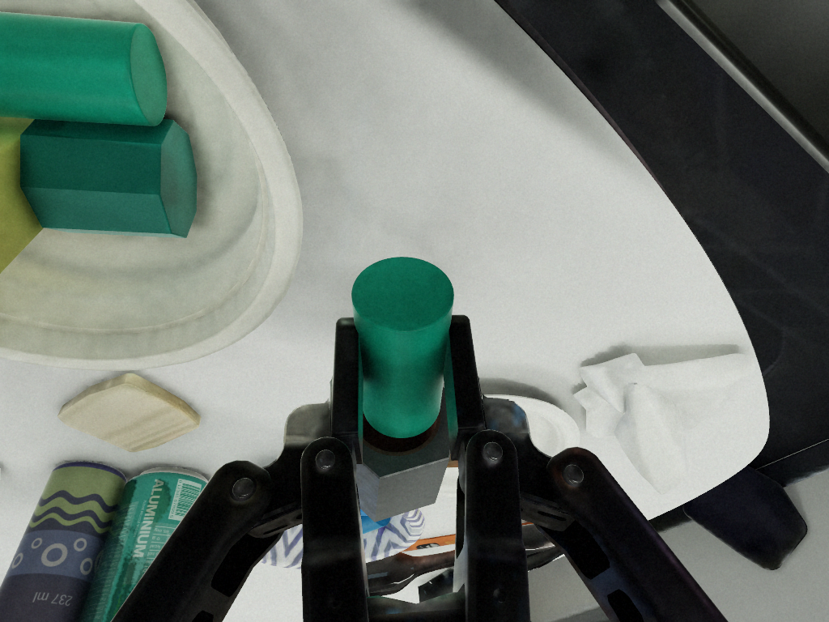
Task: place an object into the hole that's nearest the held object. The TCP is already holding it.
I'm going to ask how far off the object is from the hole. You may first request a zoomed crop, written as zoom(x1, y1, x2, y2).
zoom(290, 190, 540, 440)
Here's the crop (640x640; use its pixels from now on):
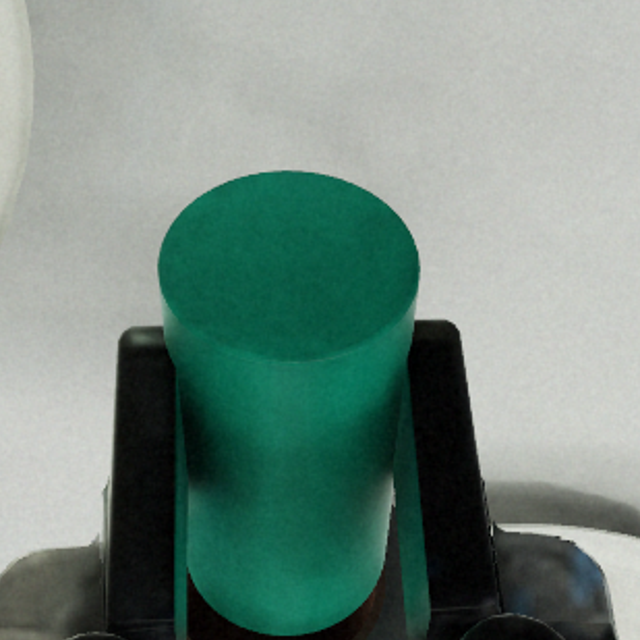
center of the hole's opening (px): [270, 573]

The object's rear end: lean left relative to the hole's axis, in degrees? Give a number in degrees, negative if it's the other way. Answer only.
4
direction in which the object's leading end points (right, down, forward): [-0.03, 0.65, 0.76]
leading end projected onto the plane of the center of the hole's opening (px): [283, 560]
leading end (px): [285, 545]

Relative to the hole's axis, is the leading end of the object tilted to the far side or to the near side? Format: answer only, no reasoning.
far side

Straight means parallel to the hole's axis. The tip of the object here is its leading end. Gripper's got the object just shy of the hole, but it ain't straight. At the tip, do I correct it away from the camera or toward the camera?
Toward
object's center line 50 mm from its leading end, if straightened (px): [320, 307]

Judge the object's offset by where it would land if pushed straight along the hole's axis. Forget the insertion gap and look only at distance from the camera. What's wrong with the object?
Too far from the camera.

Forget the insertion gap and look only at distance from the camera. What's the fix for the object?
Move it toward the camera.
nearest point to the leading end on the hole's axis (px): [272, 558]
